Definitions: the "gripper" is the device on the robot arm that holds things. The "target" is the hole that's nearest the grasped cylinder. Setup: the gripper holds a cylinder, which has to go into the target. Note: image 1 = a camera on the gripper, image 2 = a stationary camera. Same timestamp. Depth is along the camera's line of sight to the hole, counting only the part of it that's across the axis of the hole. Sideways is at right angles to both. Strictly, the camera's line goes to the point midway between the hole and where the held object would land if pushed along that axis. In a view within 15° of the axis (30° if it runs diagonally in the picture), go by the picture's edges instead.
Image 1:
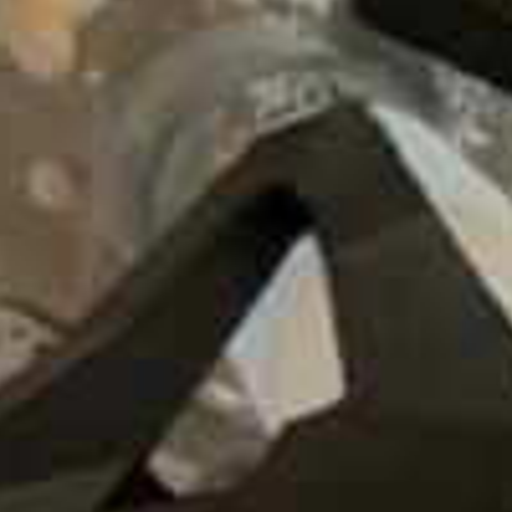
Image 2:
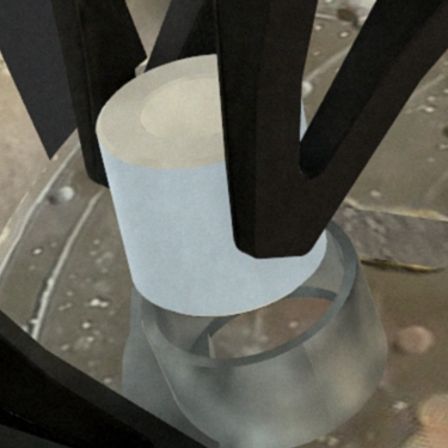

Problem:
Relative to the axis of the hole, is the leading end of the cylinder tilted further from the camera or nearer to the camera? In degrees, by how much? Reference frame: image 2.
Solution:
6.2° nearer

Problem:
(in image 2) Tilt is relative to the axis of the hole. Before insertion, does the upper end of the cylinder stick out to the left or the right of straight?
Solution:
right

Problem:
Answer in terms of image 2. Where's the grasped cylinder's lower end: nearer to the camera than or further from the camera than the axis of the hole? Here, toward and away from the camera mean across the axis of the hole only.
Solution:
Further

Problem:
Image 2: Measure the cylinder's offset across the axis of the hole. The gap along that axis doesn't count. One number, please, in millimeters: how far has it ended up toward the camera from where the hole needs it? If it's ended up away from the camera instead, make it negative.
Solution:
-1.8 mm

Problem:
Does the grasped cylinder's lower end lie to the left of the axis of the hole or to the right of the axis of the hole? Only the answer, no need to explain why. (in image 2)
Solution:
Left
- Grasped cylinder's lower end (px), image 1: [333, 234]
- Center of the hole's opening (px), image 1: [304, 211]
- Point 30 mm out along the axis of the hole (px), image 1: [429, 293]
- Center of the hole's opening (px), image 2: [247, 283]
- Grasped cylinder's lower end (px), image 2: [229, 261]
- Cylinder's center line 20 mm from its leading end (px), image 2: [209, 166]
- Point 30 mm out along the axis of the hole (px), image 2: [197, 158]
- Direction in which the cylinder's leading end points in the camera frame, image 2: [0.17, 0.80, 0.57]
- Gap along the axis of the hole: 4.8 mm
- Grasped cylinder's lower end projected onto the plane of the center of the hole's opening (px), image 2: [237, 280]
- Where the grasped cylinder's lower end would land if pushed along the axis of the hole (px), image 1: [316, 223]

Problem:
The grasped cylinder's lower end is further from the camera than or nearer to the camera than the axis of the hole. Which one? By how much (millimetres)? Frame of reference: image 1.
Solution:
2.3 mm further

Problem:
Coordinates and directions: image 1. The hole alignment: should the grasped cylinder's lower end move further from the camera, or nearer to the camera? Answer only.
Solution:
Nearer
